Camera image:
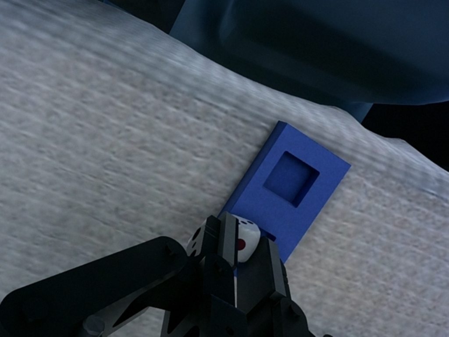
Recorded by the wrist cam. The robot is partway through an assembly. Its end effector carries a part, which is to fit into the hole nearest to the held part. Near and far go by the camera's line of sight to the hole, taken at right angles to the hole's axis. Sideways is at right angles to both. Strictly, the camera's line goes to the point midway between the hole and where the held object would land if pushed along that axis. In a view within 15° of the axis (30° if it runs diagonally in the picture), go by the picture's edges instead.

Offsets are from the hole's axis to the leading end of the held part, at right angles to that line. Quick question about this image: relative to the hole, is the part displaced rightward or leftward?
It's displaced leftward.

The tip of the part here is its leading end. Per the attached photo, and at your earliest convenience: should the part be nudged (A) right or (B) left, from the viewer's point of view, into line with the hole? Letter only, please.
A

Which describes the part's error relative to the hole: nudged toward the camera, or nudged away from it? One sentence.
It's nudged toward the camera.

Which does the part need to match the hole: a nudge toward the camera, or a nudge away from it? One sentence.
It needs a nudge away from the camera.

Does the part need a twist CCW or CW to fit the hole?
It needs a 10° twist CW.

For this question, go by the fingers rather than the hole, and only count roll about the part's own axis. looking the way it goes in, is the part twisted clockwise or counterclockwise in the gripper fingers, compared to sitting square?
counterclockwise
